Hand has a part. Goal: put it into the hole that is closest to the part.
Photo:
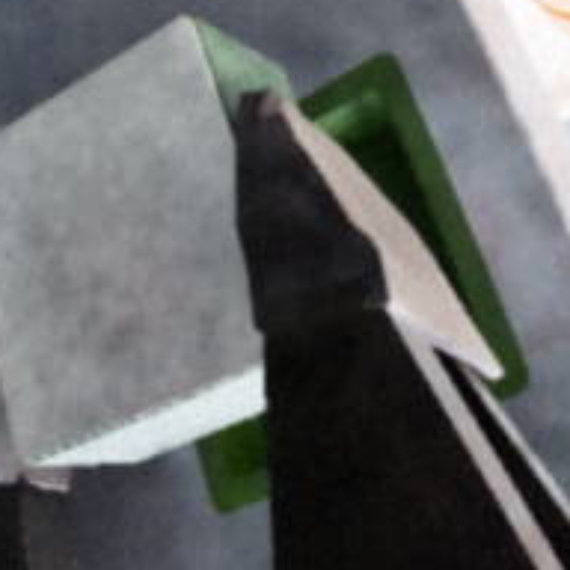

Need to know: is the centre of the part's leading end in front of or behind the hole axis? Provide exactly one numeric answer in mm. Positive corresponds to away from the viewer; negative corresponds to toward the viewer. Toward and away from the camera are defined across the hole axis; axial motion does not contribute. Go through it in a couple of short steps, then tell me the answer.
Leading end at (208, 267), hole at (306, 286)
Gap along the axis ≈ 12.5 mm
Pushed straight in, it lands at (259, 279)
Its miss has a component of 47.6 px away from the viewer
Scale that way ≈ 6.9 px/mm
Offset = 47.6 / 6.9 = 6.9 mm
Final answer: 6.9

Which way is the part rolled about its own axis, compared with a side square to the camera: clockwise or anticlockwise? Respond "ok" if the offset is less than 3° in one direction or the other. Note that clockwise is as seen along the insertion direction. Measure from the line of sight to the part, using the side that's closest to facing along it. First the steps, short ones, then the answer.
Across its leading end, its midline runs from (164, 131) to (254, 416)
Square to the camera, that would run from (241, 114) to (172, 420)
So it's rolled about 34° anticlockwise
Final answer: Anticlockwise

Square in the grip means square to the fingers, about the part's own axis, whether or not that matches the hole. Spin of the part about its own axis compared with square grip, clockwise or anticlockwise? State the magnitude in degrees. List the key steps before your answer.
Across its leading end, its midline runs from (164, 131) to (254, 416)
Square in the fingers, that would run from (173, 127) to (245, 420)
So it's rolled about 4° anticlockwise
Final answer: 4° anticlockwise

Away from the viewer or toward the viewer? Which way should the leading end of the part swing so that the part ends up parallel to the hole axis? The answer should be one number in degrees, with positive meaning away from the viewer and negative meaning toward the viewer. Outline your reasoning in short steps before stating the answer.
If it were straight, the part would be seen about 33° from end-on
It's seen about 32° from end-on
Its back end leans 33 - 32 = 1° toward the viewer, so its leading end points away from the viewer
Final answer: -1
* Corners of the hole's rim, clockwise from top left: (148, 215), (378, 85), (494, 369), (231, 481)
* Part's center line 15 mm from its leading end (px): (135, 251)
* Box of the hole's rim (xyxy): [148, 85, 494, 481]
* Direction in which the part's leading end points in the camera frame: [0.59, 0.26, 0.77]
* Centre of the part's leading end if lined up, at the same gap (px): (257, 276)
